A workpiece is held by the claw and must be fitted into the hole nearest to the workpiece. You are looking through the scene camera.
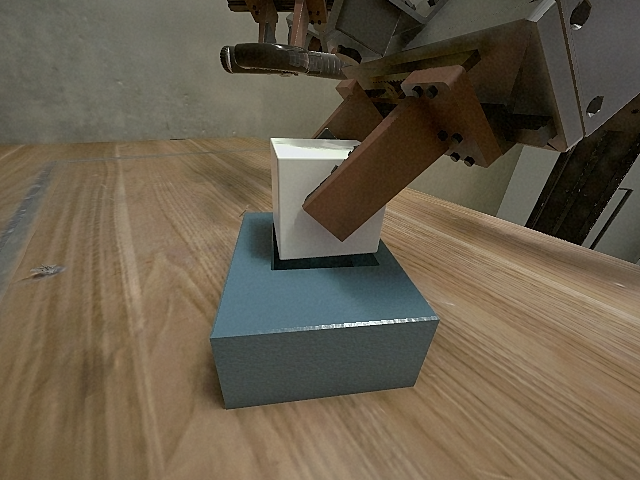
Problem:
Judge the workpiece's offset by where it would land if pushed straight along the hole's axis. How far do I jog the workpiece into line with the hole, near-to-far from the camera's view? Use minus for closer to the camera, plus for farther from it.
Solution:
-4.3 mm

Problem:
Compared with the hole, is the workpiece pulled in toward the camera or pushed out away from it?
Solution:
Pushed out

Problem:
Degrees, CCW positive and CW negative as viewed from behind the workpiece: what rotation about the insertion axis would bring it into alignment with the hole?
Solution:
-4.5°

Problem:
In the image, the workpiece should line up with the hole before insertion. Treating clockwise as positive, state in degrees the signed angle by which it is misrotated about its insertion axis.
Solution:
-4.5°
